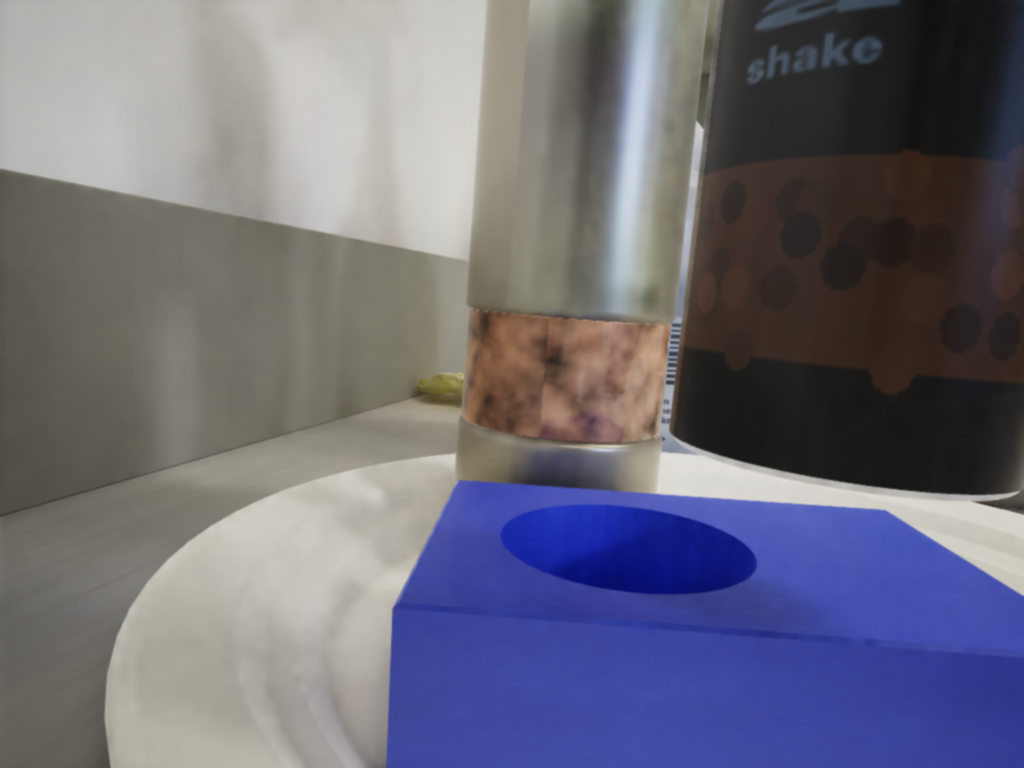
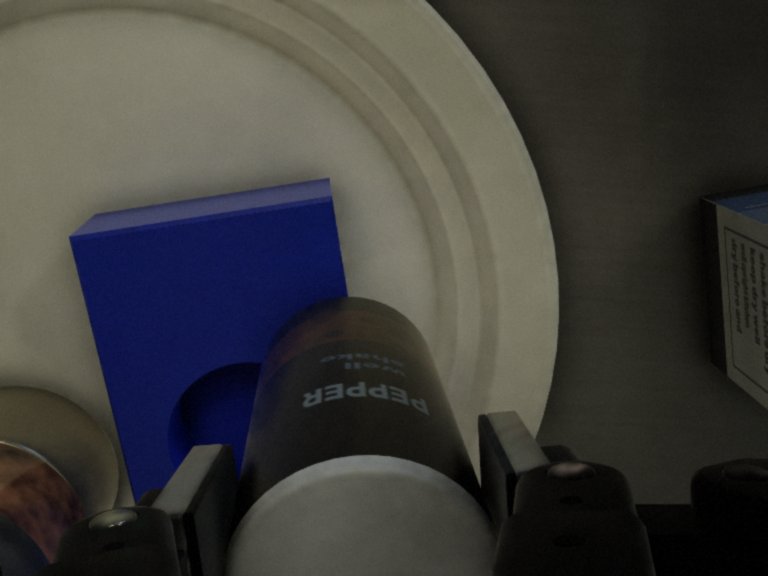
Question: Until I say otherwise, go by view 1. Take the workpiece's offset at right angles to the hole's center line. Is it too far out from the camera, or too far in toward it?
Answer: Too far in toward the camera, 22 mm.

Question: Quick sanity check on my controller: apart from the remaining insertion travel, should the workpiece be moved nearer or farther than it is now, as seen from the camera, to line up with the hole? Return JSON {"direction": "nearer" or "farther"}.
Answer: {"direction": "farther"}

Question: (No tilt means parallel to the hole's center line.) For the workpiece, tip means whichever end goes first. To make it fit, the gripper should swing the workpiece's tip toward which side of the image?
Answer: Right

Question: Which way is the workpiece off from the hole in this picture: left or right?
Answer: right
